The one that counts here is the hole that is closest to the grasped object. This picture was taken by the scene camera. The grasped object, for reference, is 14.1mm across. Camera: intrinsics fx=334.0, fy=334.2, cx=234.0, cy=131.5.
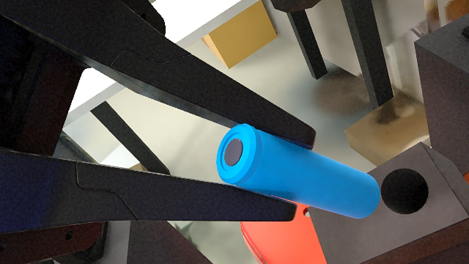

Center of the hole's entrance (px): [403, 190]
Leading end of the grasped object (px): [360, 195]
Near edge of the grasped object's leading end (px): [380, 203]
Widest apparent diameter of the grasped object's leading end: 46 px
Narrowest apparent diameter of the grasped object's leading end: 41 px
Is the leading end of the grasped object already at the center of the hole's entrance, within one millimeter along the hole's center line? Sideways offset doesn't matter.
No
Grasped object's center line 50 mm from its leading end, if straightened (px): [241, 159]
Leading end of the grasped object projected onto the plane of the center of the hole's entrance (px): [393, 205]
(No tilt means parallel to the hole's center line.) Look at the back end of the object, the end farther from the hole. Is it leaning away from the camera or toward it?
Away
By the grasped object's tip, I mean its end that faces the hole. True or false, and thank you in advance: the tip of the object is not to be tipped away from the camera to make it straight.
False
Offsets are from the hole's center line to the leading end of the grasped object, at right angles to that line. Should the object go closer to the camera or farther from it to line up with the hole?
Closer
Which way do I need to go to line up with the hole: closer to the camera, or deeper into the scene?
Closer to the camera.
